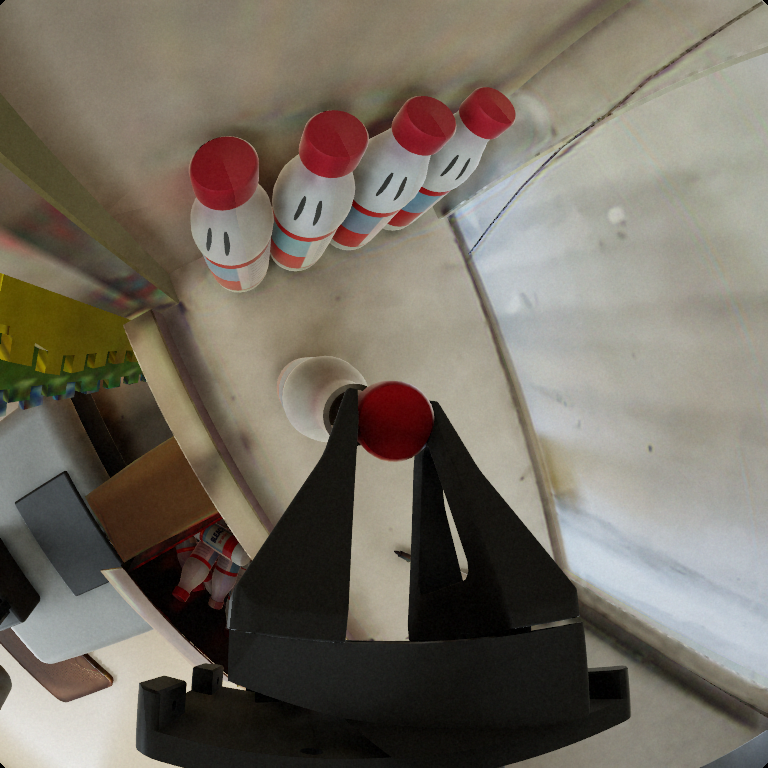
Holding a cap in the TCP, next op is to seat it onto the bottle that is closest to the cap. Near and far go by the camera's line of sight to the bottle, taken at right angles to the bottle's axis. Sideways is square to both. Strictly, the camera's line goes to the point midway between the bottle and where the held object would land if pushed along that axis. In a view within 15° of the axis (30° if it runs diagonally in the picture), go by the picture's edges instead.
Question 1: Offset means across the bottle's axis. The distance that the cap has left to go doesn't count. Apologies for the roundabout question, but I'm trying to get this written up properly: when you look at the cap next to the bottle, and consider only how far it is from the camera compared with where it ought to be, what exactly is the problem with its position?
It's too far from the camera
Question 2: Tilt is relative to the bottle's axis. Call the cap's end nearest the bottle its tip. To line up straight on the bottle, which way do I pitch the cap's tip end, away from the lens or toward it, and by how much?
Toward the lens, 10°
